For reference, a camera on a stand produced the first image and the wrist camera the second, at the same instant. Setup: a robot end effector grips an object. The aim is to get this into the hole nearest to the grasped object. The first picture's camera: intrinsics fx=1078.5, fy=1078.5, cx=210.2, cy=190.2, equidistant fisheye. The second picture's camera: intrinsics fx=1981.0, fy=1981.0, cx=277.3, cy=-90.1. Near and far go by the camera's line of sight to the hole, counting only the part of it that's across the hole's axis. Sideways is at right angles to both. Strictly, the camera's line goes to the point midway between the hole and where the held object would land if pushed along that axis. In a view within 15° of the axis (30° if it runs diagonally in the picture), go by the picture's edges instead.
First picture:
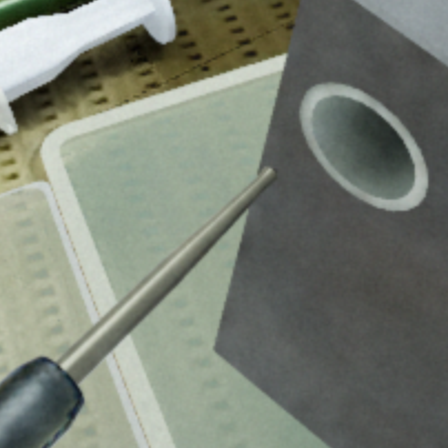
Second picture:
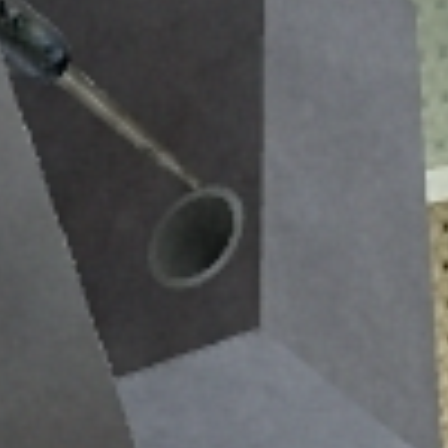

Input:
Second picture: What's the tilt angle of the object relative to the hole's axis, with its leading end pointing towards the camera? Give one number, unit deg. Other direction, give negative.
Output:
+1
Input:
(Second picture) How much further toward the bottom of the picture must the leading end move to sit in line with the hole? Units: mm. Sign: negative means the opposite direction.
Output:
+4.4
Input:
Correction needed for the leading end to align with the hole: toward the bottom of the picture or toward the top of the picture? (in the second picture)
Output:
down
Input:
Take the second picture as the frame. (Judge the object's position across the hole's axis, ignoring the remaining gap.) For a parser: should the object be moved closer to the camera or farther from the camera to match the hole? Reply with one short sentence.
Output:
It should be moved farther from the camera.
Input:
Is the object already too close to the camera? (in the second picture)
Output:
Yes
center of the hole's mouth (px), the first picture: (362, 148)
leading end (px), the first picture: (275, 169)
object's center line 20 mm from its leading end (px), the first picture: (105, 334)
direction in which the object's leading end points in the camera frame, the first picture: [0.65, -0.62, 0.44]
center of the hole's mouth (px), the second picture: (195, 236)
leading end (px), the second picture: (198, 186)
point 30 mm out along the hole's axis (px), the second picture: (22, 96)
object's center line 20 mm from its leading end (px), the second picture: (83, 89)
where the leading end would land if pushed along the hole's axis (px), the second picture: (228, 211)
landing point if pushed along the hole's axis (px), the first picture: (317, 129)
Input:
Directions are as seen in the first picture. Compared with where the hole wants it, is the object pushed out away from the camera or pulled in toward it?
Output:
Pushed out
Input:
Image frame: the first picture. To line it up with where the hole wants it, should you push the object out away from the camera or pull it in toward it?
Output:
Pull in
